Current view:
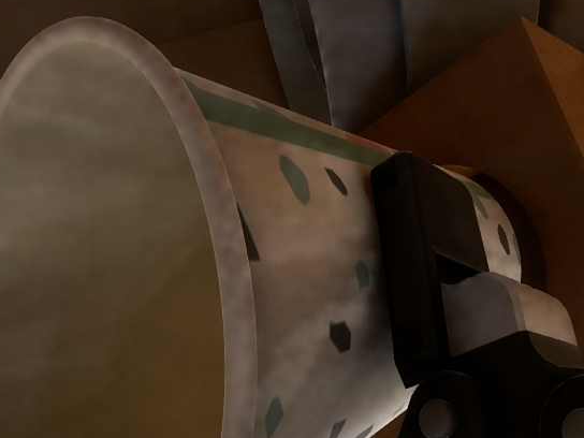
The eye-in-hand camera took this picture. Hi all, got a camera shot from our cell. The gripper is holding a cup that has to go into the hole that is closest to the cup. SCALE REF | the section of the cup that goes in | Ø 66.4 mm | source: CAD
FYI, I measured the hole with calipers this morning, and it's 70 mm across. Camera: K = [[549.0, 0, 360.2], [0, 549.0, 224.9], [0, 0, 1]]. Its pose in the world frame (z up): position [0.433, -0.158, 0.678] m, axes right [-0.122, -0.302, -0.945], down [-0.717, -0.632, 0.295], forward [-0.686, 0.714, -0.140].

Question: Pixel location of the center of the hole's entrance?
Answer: (440, 276)
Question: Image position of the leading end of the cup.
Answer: (429, 265)
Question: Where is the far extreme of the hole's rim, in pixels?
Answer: (360, 283)
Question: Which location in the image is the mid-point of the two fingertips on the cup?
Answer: (278, 228)
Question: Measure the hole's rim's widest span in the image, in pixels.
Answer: 225 px
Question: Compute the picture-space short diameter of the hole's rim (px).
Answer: 185 px
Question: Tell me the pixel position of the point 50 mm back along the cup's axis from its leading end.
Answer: (322, 281)
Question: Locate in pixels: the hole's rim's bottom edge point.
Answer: (453, 389)
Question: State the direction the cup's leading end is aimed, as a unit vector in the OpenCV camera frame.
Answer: [0.62, -0.02, 0.79]
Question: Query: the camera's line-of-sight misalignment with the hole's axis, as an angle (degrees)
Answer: 35°
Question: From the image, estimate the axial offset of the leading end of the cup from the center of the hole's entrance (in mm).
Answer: 4.6 mm
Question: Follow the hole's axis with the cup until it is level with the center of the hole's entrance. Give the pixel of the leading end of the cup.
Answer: (438, 265)
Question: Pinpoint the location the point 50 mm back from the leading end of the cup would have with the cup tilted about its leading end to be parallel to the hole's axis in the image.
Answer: (309, 276)
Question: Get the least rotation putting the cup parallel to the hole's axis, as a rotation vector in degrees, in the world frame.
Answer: [-4, -2, 2]
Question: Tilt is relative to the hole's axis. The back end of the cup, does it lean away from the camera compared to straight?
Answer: No
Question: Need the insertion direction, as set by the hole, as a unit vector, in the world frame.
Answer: [-0.59, 0.31, -0.75]
